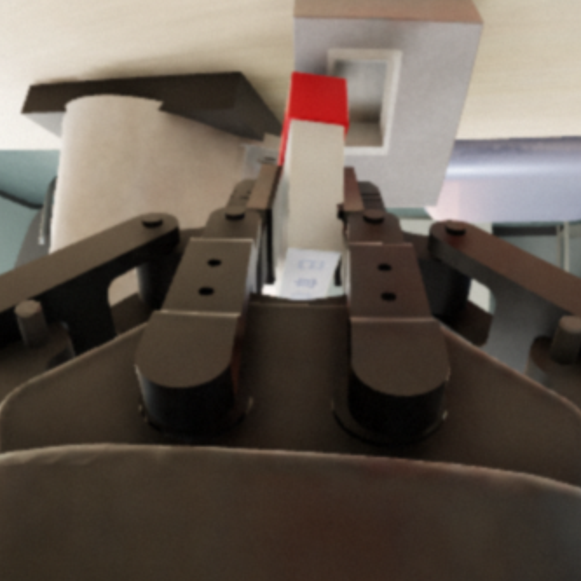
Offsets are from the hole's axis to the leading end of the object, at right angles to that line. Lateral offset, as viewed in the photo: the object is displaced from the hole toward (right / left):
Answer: Left

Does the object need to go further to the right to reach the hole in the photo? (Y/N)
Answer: Y

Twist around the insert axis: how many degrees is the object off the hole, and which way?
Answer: 9°, clockwise
